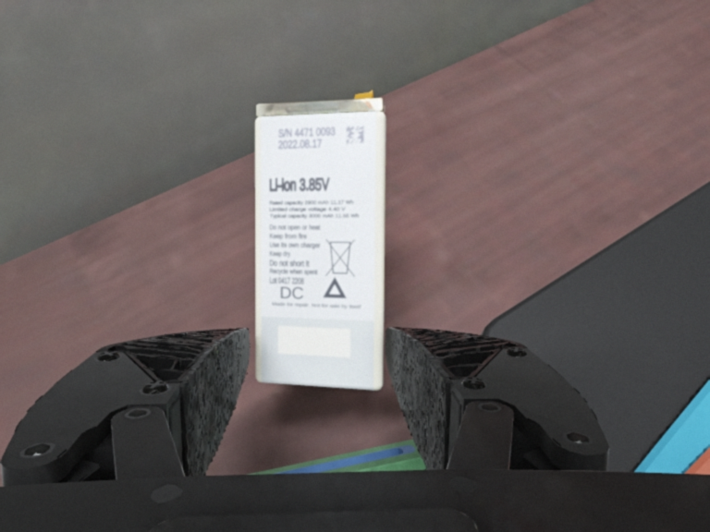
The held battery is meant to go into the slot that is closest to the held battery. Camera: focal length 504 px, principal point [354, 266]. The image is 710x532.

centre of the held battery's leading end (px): [318, 385]
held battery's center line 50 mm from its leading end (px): [318, 236]
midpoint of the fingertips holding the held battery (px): [318, 341]
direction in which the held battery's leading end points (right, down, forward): [-0.01, 1.00, 0.05]
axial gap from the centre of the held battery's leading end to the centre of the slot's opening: 2.7 cm
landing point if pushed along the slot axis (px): [332, 469]
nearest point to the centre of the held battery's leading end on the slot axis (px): [317, 384]
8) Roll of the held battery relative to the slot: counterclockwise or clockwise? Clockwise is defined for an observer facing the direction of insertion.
clockwise
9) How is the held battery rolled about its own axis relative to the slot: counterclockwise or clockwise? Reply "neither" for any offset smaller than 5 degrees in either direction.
clockwise
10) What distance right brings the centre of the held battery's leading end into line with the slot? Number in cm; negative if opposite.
0.0
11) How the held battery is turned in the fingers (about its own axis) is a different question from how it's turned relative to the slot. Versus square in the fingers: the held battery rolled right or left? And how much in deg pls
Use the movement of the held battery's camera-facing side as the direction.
left, 16.1 degrees
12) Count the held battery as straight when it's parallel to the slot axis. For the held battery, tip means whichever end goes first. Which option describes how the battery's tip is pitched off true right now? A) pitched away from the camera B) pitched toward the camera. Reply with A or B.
A
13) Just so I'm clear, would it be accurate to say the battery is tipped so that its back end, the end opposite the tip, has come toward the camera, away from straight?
Yes
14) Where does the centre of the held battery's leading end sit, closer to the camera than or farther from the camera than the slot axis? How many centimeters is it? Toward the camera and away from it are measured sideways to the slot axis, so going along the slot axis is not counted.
closer, 0.5 cm
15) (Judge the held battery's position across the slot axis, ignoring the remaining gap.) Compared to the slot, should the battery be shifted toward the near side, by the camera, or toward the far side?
Toward the far side, 5 mm.
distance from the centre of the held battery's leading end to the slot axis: 0.5 cm
